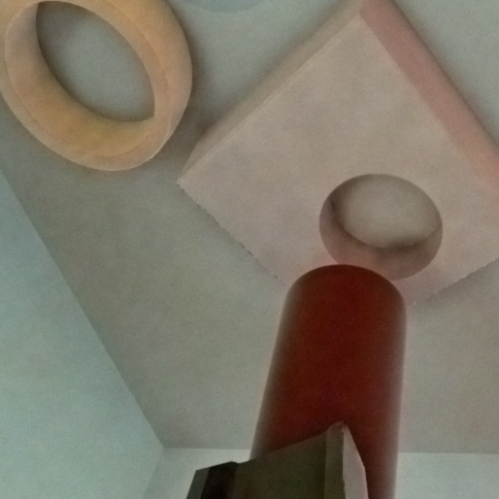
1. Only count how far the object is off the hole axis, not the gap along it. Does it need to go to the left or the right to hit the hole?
right
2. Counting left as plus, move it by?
-3.3 mm
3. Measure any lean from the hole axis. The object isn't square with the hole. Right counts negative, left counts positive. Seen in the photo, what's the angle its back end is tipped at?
-4°
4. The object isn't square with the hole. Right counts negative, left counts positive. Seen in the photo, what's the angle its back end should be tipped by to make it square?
4°
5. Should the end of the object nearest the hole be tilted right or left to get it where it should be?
right
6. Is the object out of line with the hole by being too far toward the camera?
No
